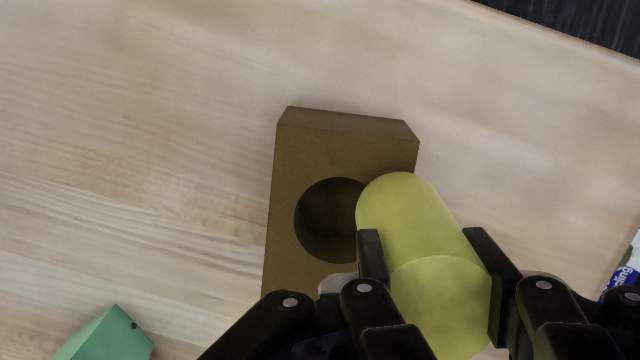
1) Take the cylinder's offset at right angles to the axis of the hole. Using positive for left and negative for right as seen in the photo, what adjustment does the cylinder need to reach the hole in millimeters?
+26 mm
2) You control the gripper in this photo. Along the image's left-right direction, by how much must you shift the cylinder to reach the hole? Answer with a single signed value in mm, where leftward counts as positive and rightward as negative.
+26 mm
